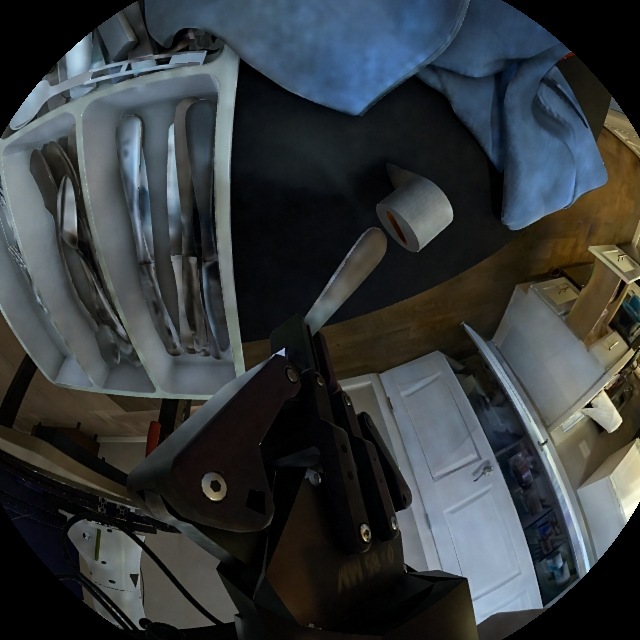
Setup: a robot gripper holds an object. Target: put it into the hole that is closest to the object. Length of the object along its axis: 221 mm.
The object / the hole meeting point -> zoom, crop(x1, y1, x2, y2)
crop(280, 190, 440, 350)
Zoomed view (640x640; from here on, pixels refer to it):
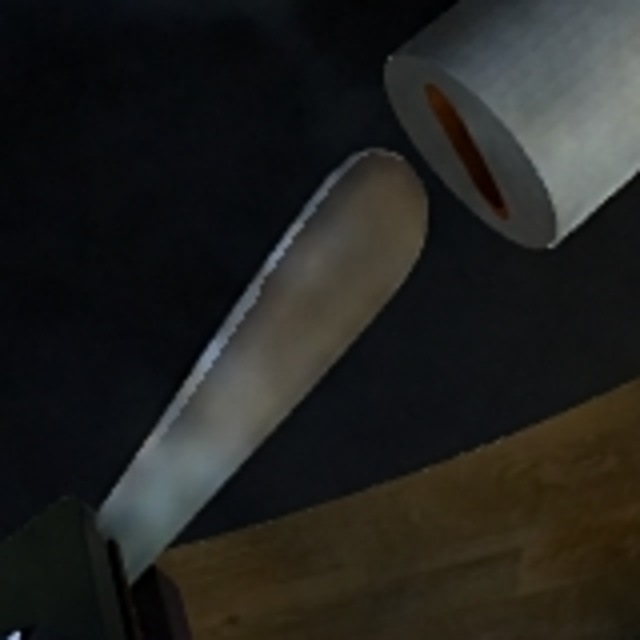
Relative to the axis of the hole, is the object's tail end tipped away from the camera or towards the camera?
Towards
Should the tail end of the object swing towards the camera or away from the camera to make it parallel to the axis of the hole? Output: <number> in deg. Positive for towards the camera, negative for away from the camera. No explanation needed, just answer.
-14.3
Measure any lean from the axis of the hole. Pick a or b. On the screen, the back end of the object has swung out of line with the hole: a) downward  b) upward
a
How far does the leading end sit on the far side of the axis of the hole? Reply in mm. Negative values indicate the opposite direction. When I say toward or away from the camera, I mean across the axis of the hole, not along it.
-0.2
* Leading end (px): (413, 173)
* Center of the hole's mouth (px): (468, 153)
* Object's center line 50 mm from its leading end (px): (207, 432)
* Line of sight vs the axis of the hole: 69.6 deg
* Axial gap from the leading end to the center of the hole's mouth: 8.8 mm
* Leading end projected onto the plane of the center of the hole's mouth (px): (455, 137)
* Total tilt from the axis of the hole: 17.2 deg
